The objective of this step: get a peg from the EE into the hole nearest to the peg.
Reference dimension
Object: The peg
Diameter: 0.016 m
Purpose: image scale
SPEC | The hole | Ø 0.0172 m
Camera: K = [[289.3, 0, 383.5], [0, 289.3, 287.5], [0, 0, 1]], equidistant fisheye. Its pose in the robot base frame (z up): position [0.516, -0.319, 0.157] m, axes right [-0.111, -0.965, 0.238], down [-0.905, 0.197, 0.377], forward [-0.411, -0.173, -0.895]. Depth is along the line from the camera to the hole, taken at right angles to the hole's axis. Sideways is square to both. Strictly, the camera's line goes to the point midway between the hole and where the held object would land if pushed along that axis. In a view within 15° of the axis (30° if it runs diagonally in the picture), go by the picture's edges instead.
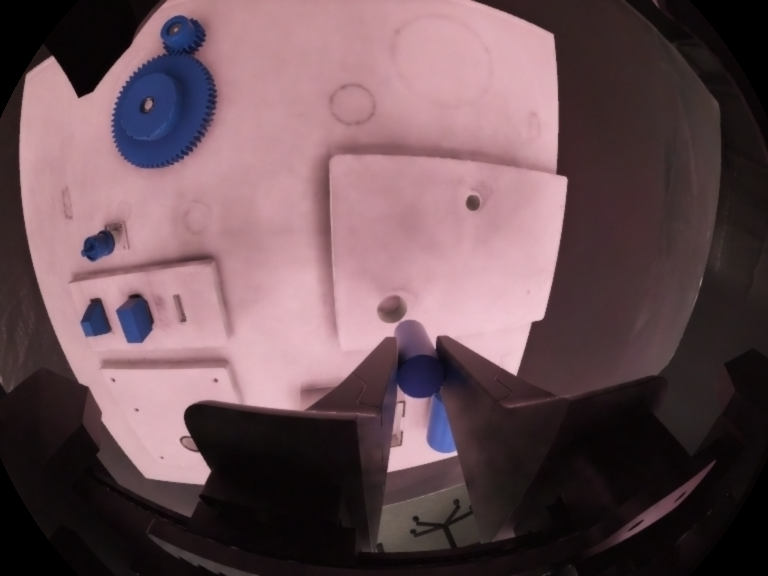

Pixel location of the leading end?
(409, 335)
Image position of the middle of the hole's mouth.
(392, 309)
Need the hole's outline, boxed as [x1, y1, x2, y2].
[377, 295, 407, 323]
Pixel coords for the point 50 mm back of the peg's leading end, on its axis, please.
(421, 377)
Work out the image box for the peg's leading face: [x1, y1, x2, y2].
[393, 319, 426, 350]
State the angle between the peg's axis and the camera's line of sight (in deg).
16.8°
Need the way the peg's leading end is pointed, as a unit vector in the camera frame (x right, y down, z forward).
[0.01, -0.12, 0.99]
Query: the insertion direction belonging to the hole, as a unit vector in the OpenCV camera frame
[-0.24, -0.38, 0.90]
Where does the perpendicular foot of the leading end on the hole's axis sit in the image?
(405, 331)
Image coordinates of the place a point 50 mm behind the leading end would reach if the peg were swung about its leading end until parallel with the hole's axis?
(453, 406)
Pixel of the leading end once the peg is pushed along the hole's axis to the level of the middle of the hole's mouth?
(396, 312)
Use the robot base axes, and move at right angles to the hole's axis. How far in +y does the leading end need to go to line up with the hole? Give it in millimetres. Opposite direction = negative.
2.1
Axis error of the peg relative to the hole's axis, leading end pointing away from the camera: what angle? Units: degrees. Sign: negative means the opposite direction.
20.9
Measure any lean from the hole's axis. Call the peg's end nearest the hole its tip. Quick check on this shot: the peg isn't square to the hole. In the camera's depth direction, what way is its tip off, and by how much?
Away from the camera, 20.9°
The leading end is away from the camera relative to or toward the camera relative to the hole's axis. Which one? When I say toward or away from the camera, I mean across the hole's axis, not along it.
away
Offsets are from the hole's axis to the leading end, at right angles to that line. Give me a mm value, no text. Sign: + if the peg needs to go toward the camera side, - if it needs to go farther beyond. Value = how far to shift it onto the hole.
3.1
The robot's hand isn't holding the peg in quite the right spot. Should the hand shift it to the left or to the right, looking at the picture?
It should shift it to the left.
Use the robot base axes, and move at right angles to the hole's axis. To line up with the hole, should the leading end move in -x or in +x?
+x
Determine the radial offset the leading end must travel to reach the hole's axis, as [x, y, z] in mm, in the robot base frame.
[2.6, 2.1, 0.0]
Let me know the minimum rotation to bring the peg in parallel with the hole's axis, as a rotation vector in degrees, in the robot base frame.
[12, -18, 0]
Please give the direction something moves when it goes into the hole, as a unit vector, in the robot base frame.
[0.00, 0.00, -1.00]
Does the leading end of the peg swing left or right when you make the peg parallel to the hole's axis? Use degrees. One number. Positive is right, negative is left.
-4.7
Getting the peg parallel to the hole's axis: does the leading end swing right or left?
left
